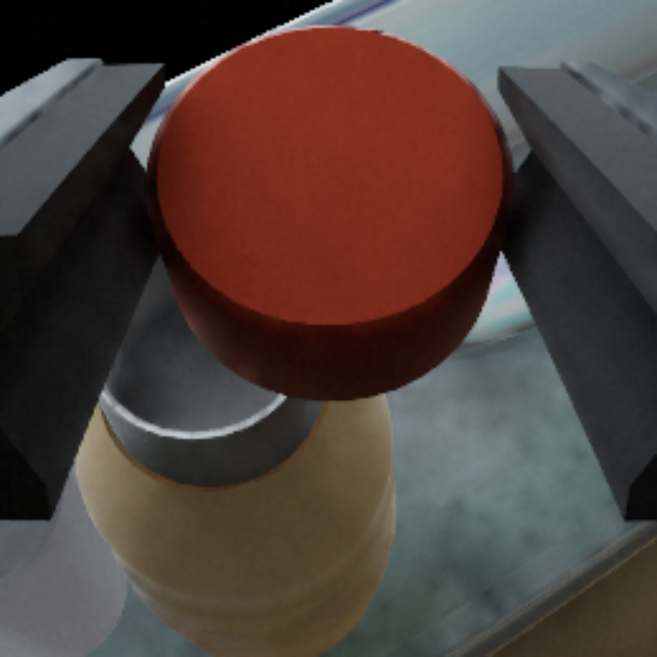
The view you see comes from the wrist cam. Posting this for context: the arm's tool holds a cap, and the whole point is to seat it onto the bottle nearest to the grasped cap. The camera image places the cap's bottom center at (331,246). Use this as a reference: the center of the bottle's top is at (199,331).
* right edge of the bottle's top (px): (320,311)
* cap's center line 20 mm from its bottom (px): (329,164)
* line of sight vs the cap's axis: 26 degrees
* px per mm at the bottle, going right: 6.8
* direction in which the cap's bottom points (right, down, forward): [0.02, 0.29, 0.96]
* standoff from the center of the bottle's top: 27.8 mm
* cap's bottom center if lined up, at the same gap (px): (171,230)
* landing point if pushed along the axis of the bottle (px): (335,347)
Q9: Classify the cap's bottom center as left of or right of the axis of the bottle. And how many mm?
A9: right, 19.2 mm
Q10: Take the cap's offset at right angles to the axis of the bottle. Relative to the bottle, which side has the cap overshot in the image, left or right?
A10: Right
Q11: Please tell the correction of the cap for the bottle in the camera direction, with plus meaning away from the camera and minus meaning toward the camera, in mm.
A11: +6.2 mm
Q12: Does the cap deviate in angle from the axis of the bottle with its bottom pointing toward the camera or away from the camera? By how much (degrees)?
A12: away, 5 degrees
